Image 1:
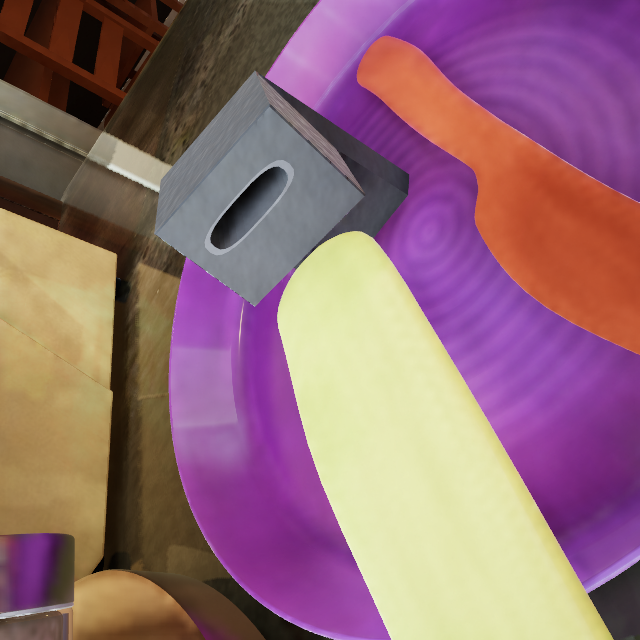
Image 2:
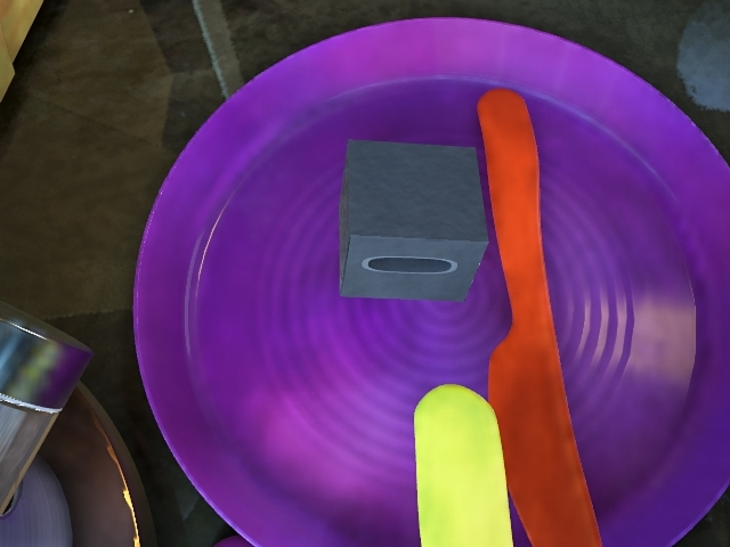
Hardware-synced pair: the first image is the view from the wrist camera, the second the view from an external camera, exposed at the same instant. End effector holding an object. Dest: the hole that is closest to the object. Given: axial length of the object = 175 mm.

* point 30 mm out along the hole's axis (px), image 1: (263, 281)
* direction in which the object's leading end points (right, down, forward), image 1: [-0.23, -0.52, 0.83]
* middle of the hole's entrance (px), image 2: (409, 265)
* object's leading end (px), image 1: (311, 261)
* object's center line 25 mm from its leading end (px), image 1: (357, 352)
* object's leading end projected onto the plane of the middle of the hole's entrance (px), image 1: (285, 189)

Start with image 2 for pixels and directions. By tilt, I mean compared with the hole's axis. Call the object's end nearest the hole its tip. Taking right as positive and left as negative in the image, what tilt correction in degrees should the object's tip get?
2°
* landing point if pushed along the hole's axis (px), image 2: (438, 272)
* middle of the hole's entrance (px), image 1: (248, 209)

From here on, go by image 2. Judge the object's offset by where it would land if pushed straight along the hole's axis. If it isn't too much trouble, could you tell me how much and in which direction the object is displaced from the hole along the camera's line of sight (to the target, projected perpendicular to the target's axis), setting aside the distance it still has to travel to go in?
4.4 mm away from the camera

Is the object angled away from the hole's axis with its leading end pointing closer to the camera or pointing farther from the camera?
closer

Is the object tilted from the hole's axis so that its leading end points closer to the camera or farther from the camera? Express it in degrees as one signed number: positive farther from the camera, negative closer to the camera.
-3

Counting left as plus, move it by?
7.1 mm

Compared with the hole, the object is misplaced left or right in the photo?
Right
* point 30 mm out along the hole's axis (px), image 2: (417, 372)
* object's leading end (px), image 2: (449, 385)
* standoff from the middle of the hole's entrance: 31.5 mm
